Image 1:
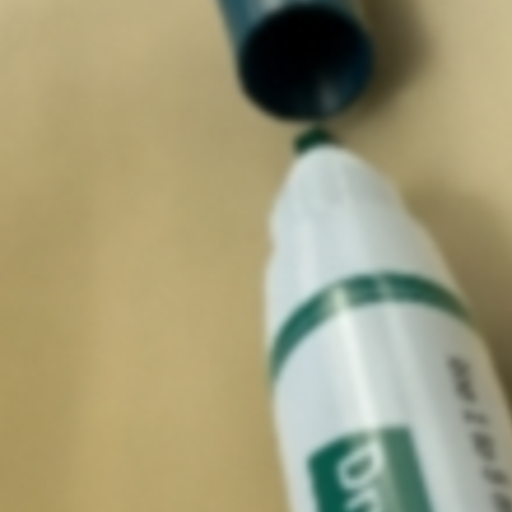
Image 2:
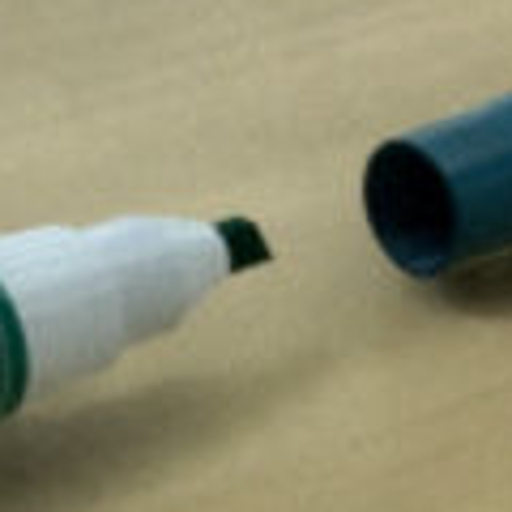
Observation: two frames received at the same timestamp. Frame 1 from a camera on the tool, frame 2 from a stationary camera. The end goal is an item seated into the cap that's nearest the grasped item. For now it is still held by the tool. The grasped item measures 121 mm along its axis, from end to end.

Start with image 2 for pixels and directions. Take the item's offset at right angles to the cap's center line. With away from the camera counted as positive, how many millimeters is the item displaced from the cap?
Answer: -1.0 mm

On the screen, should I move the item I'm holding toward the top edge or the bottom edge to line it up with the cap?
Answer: bottom
